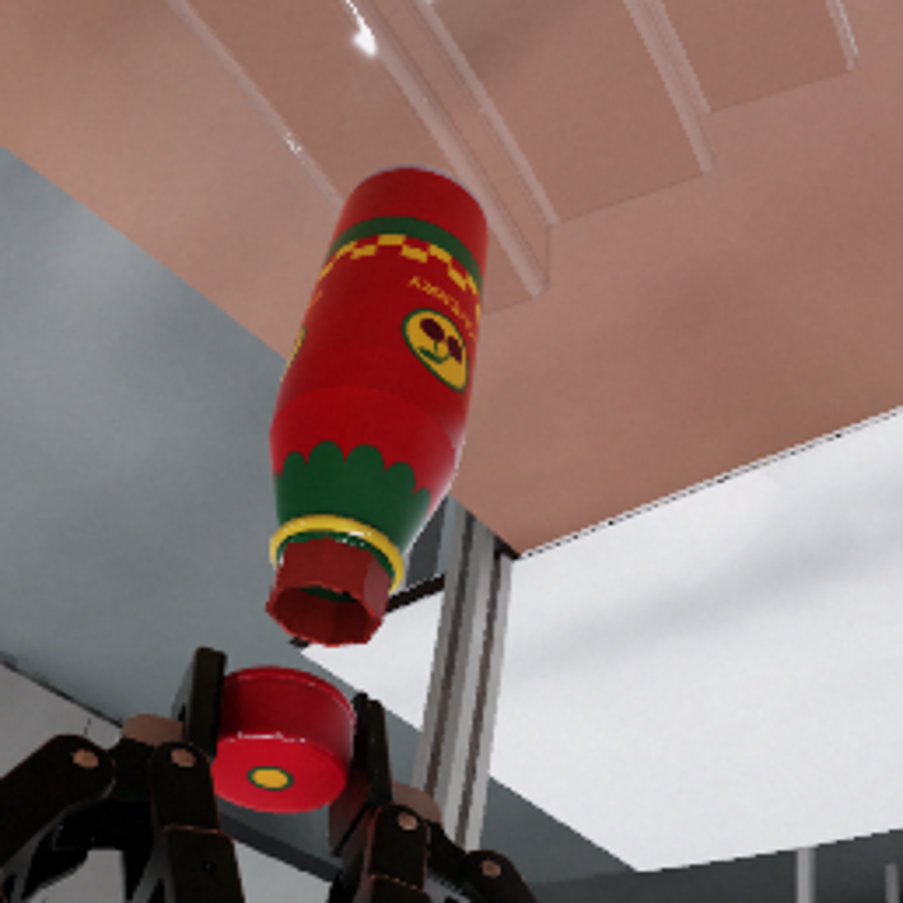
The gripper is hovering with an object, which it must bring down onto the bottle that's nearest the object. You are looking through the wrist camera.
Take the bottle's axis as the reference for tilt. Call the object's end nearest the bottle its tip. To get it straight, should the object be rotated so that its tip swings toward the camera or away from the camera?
Toward the camera
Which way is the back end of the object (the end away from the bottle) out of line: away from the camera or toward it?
Toward it
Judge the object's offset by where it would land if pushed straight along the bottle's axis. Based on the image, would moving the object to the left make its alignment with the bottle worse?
Yes
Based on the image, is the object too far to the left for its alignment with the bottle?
Yes
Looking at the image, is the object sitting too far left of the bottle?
Yes
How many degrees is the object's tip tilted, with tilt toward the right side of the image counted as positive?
-6°
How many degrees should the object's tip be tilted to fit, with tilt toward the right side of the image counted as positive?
6°
